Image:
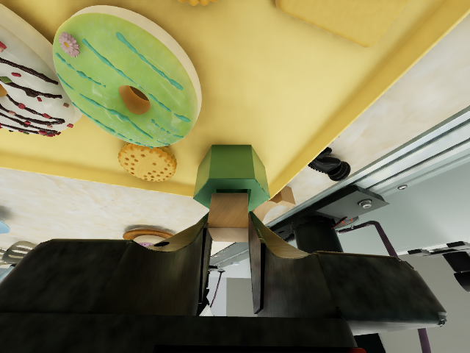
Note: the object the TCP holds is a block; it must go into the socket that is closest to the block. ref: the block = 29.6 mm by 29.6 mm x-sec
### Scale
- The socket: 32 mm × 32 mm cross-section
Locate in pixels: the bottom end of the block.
[231, 202]
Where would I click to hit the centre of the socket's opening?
[231, 198]
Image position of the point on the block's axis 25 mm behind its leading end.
[229, 229]
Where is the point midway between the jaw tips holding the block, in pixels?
[231, 208]
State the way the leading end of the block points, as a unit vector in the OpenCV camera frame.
[0.04, -0.75, 0.65]
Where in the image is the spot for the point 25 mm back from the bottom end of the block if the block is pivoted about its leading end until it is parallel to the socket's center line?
[231, 230]
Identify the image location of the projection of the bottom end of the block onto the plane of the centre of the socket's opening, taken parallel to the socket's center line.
[231, 199]
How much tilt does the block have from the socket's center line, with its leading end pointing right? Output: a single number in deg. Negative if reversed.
3
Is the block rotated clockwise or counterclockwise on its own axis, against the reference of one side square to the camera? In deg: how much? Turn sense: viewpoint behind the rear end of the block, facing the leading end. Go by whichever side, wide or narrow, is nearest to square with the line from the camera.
Counterclockwise, 7°
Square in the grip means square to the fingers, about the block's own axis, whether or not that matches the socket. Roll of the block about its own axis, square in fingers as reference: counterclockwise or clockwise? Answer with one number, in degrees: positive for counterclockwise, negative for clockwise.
5
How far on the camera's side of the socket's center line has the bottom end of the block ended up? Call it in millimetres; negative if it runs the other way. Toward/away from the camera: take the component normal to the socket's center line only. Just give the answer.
0
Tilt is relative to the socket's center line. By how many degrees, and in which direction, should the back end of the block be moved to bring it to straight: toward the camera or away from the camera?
3°, away from the camera
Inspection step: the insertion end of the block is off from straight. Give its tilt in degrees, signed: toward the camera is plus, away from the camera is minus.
-3°
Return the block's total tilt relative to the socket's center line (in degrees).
5°
